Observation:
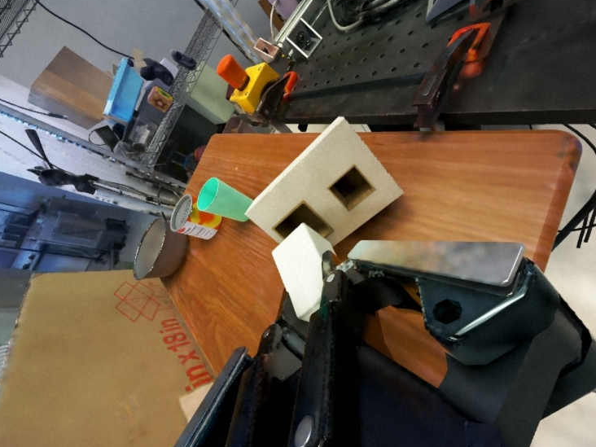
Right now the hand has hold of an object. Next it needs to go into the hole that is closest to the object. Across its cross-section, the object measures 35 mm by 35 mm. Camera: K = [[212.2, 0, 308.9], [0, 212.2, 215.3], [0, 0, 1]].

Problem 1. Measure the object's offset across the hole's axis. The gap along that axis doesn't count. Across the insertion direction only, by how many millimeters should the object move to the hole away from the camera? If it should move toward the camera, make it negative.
-4 mm
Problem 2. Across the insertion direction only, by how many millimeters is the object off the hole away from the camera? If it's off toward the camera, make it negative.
+4 mm
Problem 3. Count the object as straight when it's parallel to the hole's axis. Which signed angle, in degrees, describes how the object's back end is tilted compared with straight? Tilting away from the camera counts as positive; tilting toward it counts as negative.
+7.9°
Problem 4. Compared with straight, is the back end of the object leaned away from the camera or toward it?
Away from the camera
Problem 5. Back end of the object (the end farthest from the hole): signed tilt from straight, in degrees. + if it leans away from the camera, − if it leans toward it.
7.9°
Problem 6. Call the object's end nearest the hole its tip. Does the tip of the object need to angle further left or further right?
Further right
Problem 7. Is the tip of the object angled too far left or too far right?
Too far left
